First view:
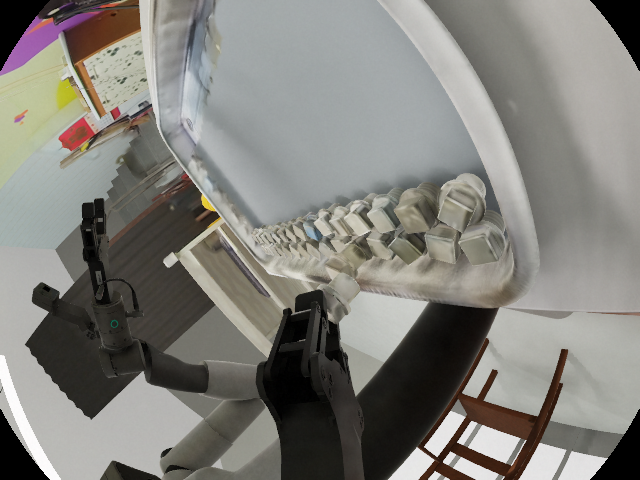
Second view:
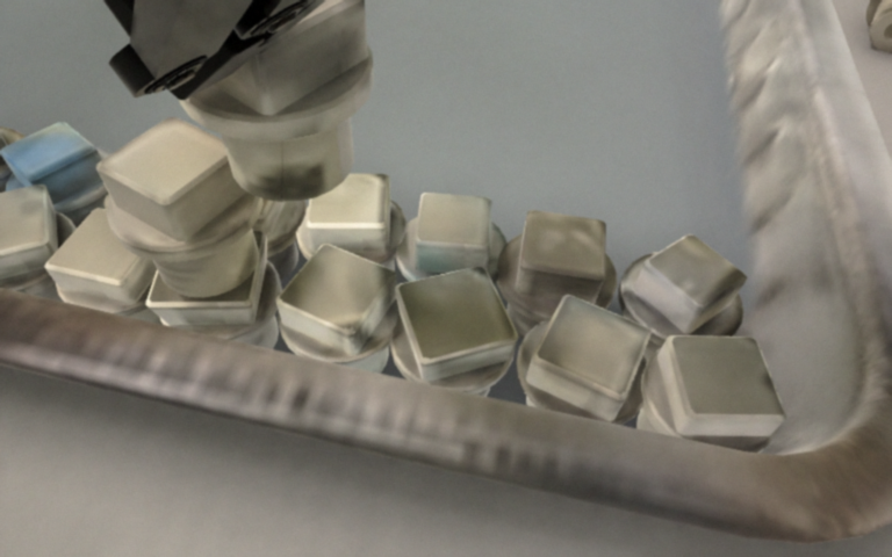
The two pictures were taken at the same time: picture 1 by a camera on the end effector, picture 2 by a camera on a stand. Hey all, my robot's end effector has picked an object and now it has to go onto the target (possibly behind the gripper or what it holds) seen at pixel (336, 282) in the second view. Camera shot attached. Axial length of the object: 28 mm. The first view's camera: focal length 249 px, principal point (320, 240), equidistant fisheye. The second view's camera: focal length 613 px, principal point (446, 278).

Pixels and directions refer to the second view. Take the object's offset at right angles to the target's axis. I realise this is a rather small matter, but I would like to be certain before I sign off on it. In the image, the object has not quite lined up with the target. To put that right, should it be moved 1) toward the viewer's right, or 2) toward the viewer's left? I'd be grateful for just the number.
1
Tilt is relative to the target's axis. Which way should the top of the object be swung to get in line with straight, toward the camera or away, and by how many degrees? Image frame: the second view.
Away from the camera, 2°
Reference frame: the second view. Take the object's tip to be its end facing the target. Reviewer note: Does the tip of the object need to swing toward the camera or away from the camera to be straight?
The tip needs to swing 2° toward the camera.
